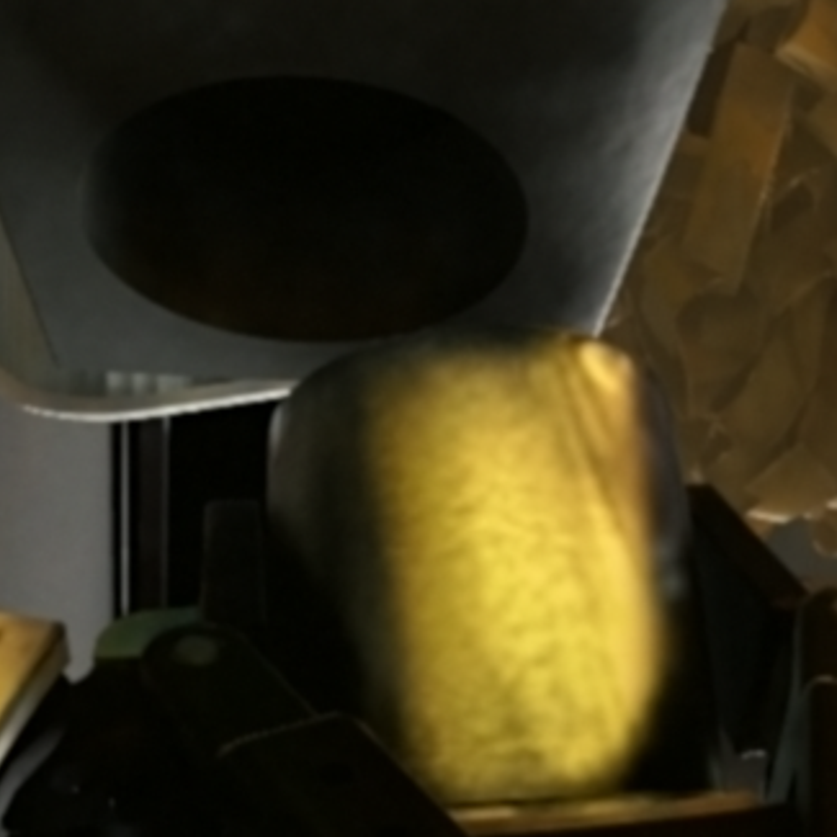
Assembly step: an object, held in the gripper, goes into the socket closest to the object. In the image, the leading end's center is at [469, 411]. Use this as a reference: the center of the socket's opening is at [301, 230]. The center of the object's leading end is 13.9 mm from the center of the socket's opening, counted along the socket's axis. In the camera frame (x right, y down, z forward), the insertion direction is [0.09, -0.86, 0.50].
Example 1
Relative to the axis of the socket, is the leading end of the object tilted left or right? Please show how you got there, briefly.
Leading end at [469, 411]
50 mm back along its center line: [489, 765]
If it were straight, that would be at [464, 763]
The difference has a component of 26.2 px right
At about 7.77 px/mm, that's 26.2 / 7.77 = 3.4 mm
Its tail end leans asin(3.4 / 50) = 4° that way, so its leading end points left
Answer: left
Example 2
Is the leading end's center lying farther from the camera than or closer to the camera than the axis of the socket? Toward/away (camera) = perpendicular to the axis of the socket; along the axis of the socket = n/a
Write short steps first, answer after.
Leading end at [469, 411], socket at [301, 230]
Gap along the axis ≈ 13.9 mm
Pushed straight in, it lands at [468, 326]
Its miss has a component of 93.0 px farther from the camera
Scale that way ≈ 3.83 px/mm
Offset = 93.0 / 3.83 = 24.3 mm
Answer: farther
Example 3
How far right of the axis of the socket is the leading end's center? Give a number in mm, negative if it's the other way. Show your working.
Leading end at [469, 411], socket at [301, 230]
Gap along the axis ≈ 13.9 mm
Pushed straight in, it lands at [468, 326]
Its miss has a component of 167.7 px right
Scale that way ≈ 7.17 px/mm
Offset = 167.7 / 7.17 = 23.4 mm
Answer: +23.4
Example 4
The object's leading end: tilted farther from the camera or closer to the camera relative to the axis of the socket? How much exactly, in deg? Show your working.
If it were straight, the object would be seen about 64° from end-on
It's seen about 66° from end-on
Its tail end leans 66 - 64 = 2° farther from the camera, so its leading end points closer to the camera
Answer: 2° closer
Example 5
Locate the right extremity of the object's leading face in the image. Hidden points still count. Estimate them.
[660, 402]
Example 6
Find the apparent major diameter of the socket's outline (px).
451
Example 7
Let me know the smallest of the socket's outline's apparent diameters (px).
266
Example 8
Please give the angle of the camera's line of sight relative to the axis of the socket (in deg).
56
